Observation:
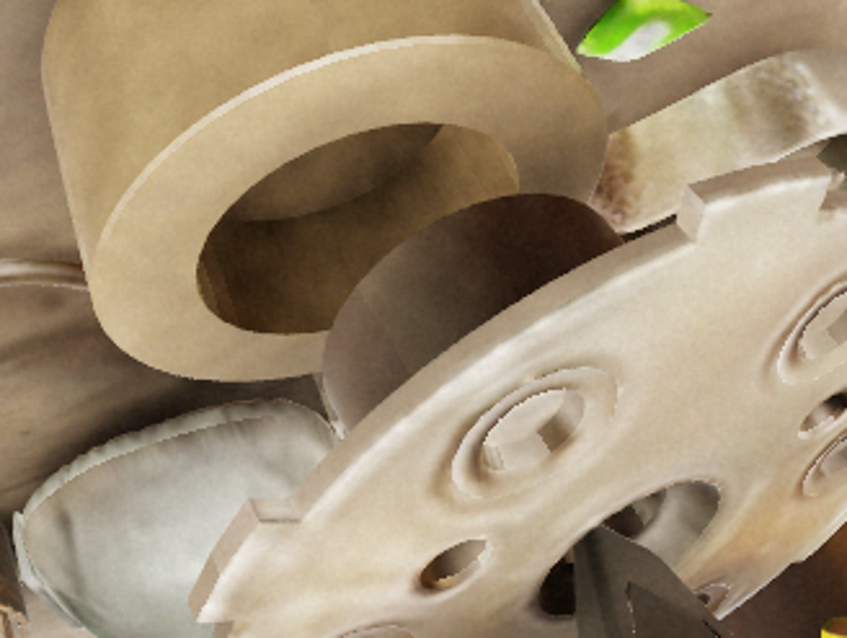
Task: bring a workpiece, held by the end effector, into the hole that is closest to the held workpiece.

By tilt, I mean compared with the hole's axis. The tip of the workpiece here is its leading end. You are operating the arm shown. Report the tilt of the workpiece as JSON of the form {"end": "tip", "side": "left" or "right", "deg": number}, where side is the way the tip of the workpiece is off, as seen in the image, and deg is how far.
{"end": "tip", "side": "left", "deg": 8}
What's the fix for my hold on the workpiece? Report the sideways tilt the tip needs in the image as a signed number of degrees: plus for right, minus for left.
8°
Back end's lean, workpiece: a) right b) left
a
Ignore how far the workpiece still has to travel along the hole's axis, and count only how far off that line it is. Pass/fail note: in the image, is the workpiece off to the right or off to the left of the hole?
Off to the right
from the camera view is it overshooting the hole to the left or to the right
to the right
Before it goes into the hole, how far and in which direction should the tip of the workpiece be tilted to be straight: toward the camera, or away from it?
12° toward the camera
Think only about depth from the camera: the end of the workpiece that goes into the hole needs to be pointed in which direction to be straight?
Toward the camera
